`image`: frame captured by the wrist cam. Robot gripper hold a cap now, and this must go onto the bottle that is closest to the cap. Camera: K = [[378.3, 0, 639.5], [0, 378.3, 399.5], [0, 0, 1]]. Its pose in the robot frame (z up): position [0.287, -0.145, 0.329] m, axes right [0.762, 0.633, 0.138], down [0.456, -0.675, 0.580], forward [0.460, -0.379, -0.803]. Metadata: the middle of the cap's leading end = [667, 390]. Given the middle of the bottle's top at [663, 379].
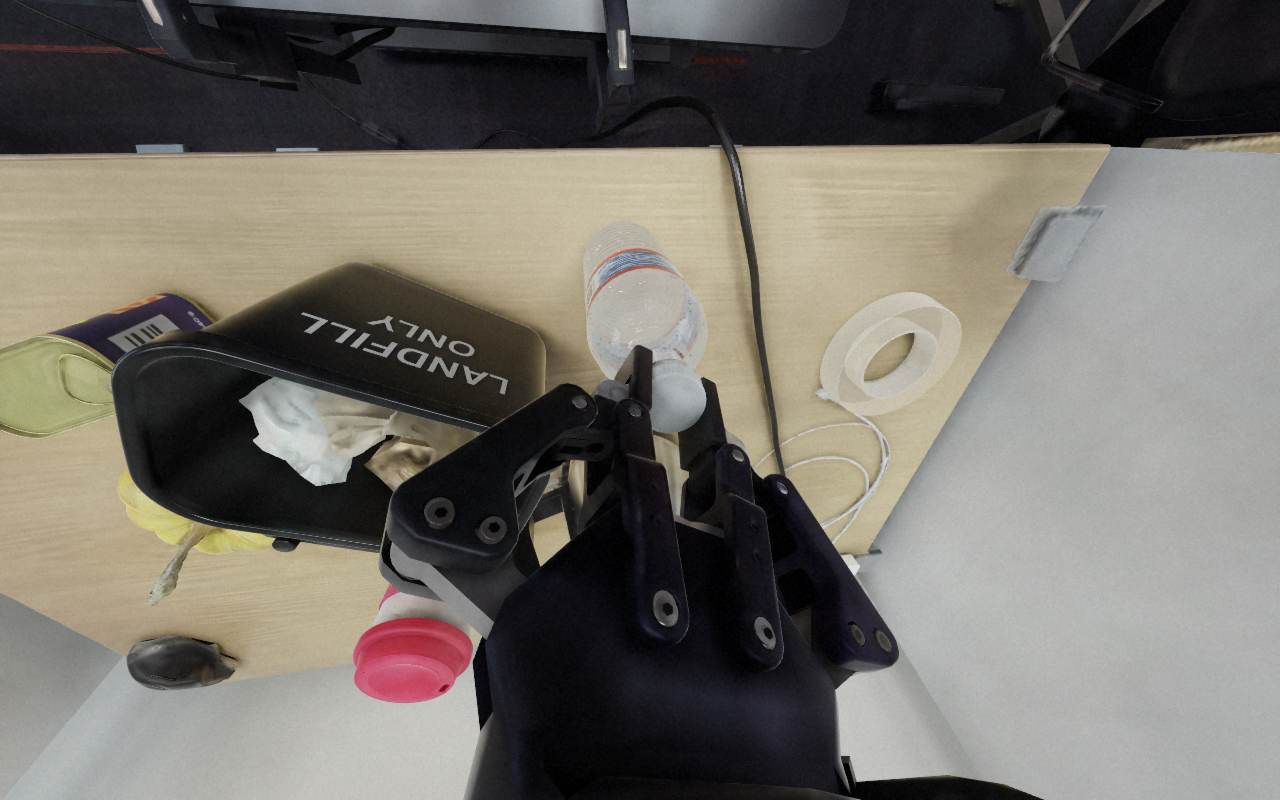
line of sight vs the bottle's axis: 35 degrees
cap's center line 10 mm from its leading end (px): [671, 402]
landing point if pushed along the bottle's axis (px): [662, 376]
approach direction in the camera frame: [-0.14, -0.58, 0.80]
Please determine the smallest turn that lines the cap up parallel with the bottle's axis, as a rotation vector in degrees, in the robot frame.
[4, 7, 0]
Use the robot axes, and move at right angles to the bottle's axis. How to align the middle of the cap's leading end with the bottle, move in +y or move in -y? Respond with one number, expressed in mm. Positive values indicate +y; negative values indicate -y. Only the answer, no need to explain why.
-1.0
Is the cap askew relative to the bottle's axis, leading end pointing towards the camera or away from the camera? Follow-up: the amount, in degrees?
away, 8 degrees
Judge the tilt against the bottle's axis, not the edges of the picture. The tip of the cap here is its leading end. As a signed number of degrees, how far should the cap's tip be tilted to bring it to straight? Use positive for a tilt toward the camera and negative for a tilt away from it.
+8°
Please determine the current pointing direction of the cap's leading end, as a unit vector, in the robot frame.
[0.12, -0.07, -0.99]
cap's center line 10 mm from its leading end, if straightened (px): [672, 404]
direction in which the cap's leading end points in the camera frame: [-0.09, -0.47, 0.88]
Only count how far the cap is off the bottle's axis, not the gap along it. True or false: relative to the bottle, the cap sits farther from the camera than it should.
False
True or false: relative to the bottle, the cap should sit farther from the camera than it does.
True
